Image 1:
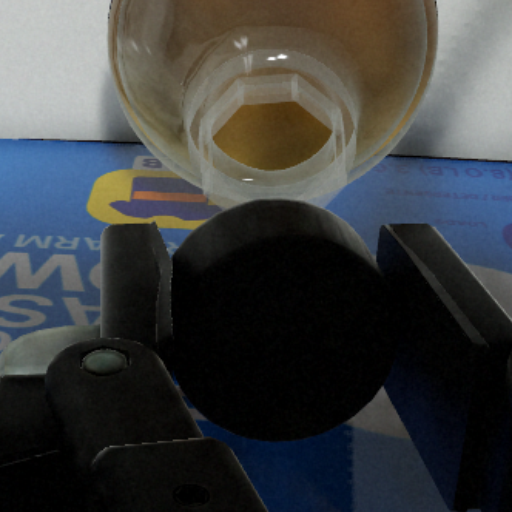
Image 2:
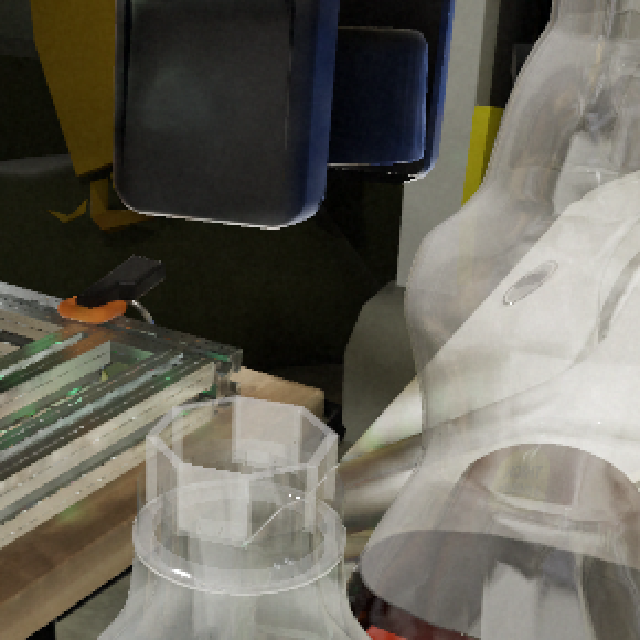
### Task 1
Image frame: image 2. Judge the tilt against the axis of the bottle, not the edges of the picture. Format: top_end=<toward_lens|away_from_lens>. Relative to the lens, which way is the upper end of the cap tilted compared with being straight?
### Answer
top_end=away_from_lens
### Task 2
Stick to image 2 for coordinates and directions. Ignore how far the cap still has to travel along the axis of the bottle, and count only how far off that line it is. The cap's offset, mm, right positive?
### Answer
4.7 mm
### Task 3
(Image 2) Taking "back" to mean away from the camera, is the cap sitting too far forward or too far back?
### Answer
too far forward
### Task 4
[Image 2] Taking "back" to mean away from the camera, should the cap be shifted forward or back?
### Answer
back
